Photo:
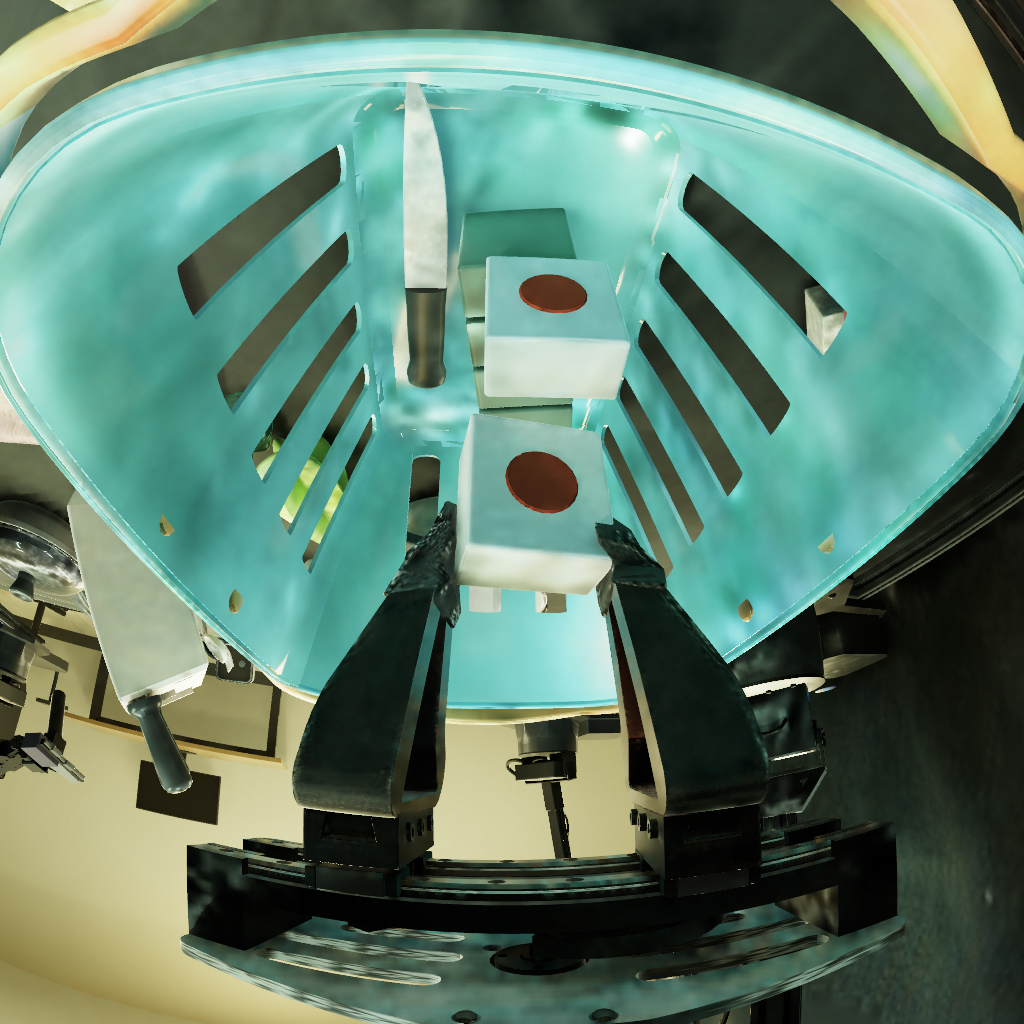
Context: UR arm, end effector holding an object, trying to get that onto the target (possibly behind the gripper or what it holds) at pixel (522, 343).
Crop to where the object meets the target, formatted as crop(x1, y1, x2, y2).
crop(350, 190, 750, 590)
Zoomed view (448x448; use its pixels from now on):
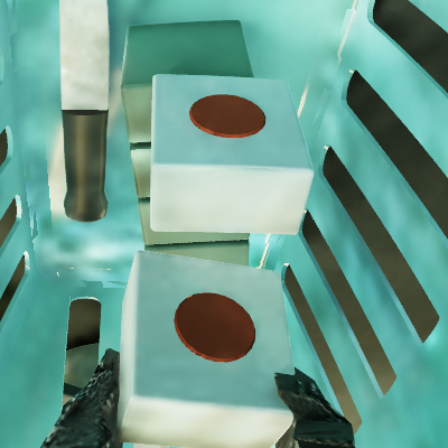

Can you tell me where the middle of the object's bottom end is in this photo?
x=199, y=285

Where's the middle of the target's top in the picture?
x=192, y=171

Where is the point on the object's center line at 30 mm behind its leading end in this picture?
x=204, y=392

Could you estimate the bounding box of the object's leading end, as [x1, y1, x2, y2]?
[122, 247, 281, 319]

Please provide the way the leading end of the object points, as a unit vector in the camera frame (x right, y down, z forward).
[-0.02, -0.84, 0.54]

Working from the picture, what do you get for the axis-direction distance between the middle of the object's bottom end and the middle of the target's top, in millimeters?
44.3 mm

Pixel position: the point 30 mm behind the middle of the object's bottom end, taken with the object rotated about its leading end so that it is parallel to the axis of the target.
x=205, y=393

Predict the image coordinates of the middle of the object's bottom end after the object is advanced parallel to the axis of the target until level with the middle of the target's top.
x=193, y=170

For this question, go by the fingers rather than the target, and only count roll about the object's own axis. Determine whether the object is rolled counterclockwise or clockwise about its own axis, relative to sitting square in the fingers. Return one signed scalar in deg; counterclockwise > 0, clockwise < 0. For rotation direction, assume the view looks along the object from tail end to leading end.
-18

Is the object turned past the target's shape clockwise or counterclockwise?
clockwise
